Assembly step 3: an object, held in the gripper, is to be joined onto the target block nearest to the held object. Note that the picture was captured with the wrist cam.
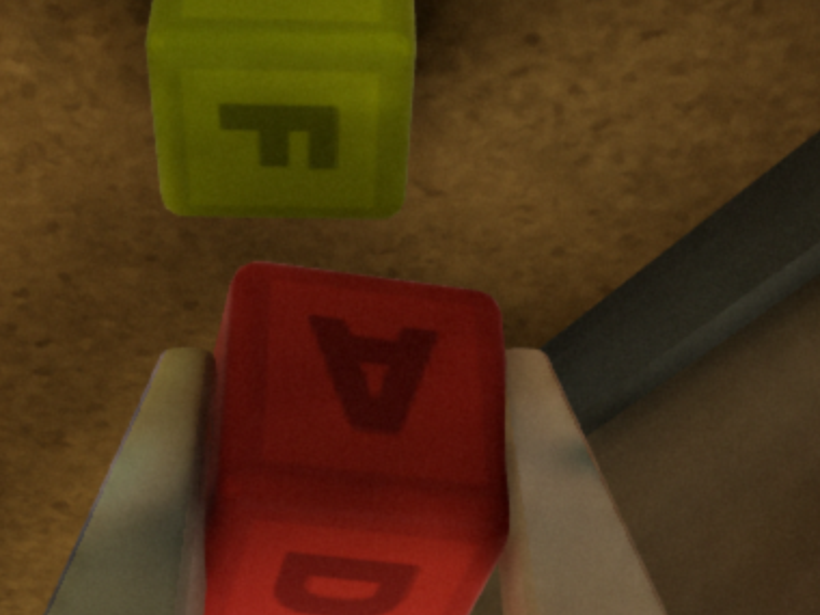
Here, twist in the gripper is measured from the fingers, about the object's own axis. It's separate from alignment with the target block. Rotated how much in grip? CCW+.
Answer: -11°
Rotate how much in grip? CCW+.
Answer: +11°
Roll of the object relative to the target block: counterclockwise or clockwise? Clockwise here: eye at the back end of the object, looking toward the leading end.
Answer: Clockwise
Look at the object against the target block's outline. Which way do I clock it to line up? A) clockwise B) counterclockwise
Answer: B
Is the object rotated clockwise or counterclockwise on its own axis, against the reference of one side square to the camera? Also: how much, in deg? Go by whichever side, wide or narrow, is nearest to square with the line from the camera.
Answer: Clockwise, 12°
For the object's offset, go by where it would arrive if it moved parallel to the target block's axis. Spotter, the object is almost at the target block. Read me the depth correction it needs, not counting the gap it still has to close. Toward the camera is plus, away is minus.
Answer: +19.0 mm
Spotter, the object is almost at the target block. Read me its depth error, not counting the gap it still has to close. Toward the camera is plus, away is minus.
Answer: -19.0 mm
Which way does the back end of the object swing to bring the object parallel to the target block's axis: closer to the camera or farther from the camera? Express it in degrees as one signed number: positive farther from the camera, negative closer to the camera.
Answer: 0
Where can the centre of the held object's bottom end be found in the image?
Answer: [344, 346]
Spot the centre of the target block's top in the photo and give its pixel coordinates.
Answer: [281, 141]
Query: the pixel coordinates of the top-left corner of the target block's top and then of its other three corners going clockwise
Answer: [149, 47], [408, 52], [397, 225], [166, 221]
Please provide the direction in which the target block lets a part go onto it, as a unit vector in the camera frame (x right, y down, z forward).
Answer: [0.00, -0.69, 0.72]
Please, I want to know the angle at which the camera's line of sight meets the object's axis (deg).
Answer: 53°
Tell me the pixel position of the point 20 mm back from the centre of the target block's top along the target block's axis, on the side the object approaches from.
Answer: [274, 257]
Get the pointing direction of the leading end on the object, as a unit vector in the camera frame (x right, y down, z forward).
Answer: [-0.01, -0.69, 0.72]
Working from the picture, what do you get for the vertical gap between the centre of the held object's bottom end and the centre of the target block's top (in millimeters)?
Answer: 18.7 mm
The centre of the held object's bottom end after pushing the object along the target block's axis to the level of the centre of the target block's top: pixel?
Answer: [346, 239]
